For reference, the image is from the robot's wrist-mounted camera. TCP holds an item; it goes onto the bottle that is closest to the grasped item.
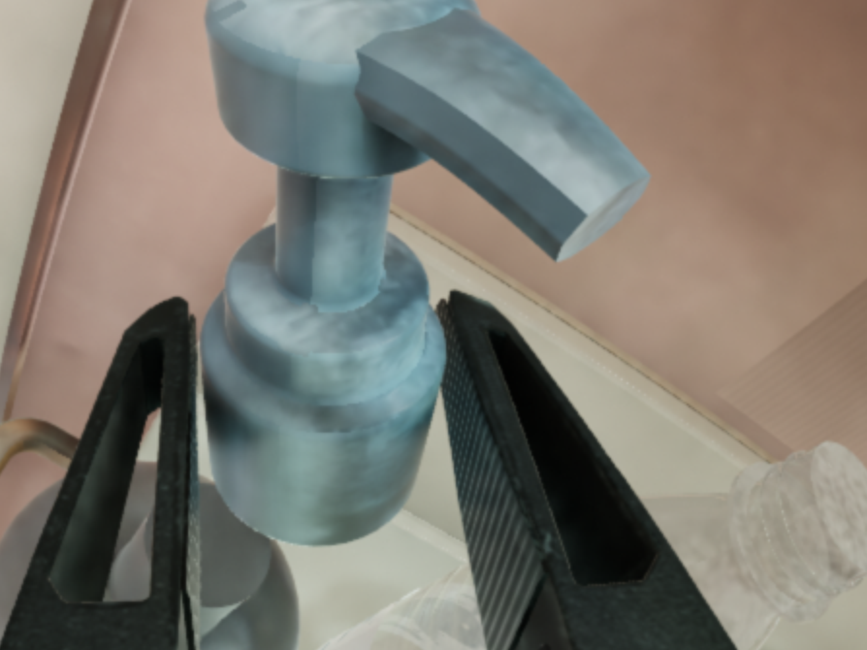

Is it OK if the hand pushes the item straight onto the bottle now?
Not yet. Swing the item's tail end 21° to the right and 7° toward the bottom of the picture, pivoting on its lower end. Shift the item 3.5 mm to the left. Then guide it straight on.
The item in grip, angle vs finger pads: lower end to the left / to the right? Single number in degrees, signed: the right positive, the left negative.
0
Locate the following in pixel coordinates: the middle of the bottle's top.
[208, 543]
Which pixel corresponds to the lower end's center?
[314, 457]
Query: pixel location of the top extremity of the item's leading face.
[310, 375]
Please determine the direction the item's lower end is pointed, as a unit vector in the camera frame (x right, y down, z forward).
[0.01, 0.63, 0.77]
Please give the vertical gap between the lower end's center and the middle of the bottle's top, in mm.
38.6
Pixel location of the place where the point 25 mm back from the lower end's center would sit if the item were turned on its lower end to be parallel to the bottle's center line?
[397, 368]
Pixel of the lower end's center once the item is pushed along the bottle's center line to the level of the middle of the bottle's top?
[227, 547]
